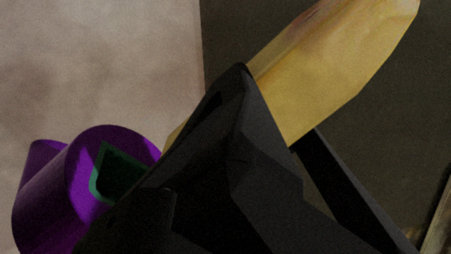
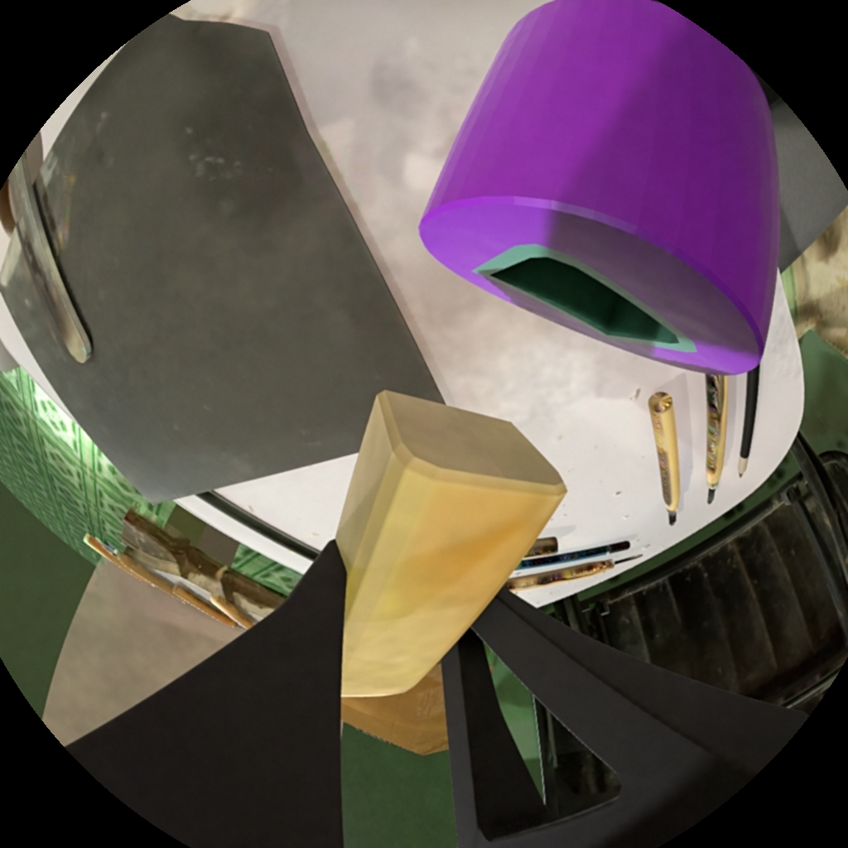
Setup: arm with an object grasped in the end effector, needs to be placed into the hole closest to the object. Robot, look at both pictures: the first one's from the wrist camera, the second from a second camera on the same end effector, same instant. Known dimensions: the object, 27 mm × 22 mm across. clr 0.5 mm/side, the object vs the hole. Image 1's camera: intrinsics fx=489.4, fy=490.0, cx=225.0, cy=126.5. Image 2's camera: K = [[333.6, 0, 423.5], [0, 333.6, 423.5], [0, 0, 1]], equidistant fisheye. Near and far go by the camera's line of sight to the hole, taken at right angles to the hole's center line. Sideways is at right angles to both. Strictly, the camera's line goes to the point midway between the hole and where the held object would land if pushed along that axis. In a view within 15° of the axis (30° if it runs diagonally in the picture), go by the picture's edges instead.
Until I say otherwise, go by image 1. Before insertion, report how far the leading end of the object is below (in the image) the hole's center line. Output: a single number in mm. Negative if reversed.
10.3
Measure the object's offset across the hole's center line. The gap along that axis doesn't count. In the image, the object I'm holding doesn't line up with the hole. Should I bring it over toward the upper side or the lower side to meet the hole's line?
upper
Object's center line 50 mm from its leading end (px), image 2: [384, 622]
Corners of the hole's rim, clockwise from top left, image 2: [488, 275], [546, 250], [690, 347], [607, 335]
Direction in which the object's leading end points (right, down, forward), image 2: [0.33, -0.87, -0.37]
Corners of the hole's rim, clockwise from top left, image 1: [106, 146], [160, 177], [151, 221], [92, 191]
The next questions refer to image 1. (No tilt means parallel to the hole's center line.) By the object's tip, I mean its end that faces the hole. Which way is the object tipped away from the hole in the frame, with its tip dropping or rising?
dropping
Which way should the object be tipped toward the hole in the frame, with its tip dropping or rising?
rising
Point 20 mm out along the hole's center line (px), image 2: [543, 419]
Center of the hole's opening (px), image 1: [128, 184]
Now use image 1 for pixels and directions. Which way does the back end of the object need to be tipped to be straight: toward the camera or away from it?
The back end needs to be tipped toward the camera.
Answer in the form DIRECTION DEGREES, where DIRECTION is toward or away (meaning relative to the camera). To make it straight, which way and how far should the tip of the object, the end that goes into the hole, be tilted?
away 6
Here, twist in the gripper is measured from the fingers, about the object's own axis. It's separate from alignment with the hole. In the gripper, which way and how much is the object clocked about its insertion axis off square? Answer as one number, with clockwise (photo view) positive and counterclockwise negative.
8°
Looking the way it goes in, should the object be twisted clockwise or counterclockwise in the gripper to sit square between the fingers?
It should be twisted counterclockwise in the gripper.
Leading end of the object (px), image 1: [187, 174]
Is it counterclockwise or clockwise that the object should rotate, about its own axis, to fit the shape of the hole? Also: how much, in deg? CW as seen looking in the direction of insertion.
Counterclockwise, 10°
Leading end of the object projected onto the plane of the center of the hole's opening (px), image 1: [148, 200]
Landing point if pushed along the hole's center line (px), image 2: [538, 272]
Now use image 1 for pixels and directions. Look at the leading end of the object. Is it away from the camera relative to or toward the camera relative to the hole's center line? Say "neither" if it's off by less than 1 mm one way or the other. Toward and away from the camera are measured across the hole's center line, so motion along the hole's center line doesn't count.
Away
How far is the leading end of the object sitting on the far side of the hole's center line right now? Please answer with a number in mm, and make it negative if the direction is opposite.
3.7
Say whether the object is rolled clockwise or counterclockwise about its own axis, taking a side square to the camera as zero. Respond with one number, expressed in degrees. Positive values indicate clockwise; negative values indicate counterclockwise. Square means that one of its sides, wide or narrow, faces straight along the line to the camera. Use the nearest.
-22
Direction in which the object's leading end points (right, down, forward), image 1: [-0.67, 0.58, 0.47]
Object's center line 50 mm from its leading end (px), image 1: [279, 96]
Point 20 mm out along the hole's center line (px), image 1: [157, 162]
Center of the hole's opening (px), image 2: [586, 304]
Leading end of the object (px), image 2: [476, 438]
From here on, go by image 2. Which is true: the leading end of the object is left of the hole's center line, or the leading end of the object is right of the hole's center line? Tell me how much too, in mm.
Left, 8.4 mm
